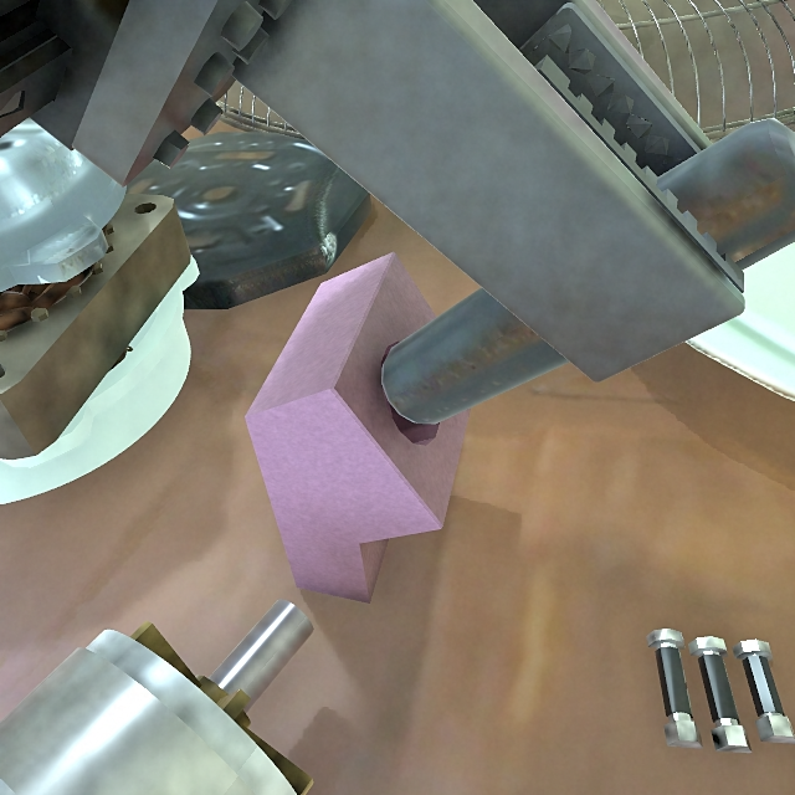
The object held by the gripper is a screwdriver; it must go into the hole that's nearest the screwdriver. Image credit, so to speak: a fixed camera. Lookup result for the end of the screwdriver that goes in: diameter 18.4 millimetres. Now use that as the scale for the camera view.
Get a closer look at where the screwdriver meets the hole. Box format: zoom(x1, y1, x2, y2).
zoom(290, 270, 580, 560)
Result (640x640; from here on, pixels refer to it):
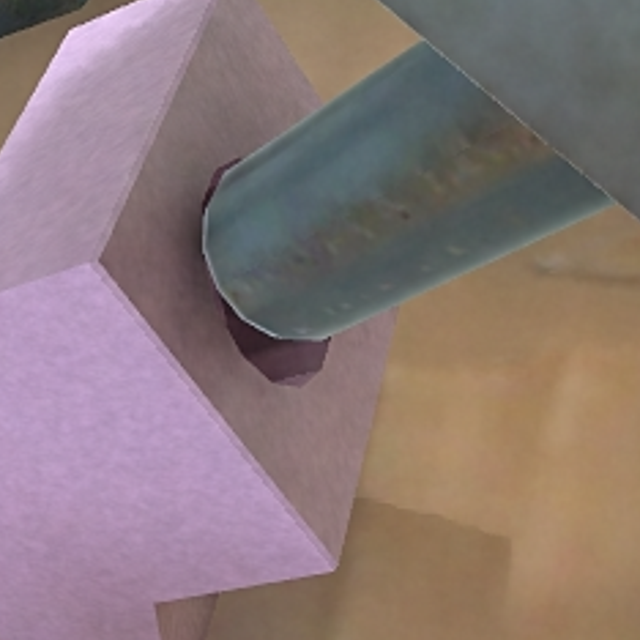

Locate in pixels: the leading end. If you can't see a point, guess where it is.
[262, 261]

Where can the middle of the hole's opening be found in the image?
[270, 271]

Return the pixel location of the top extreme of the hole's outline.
[235, 157]

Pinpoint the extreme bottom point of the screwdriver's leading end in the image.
[297, 342]

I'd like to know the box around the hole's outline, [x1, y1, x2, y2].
[201, 160, 332, 386]

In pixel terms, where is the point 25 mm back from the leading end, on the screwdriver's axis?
[456, 153]

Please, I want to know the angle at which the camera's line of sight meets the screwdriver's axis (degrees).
47°

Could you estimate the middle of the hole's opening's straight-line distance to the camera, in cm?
14.7 cm

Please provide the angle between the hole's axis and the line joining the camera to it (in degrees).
61°

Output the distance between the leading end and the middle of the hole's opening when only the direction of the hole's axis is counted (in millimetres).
1.9 mm

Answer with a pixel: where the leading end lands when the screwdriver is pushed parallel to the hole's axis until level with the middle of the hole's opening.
[245, 266]

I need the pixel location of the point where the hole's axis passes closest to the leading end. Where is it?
[287, 266]

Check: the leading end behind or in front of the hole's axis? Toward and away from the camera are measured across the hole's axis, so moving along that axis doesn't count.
In front

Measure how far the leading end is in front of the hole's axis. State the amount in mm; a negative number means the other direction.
4.2

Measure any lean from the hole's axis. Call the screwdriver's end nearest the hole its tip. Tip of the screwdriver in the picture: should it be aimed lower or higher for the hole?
higher

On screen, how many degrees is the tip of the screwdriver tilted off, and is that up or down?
9°, down

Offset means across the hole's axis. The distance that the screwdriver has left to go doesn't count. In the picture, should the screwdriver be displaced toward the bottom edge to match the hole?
Yes

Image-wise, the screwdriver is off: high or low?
High

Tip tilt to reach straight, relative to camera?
14° toward the camera.
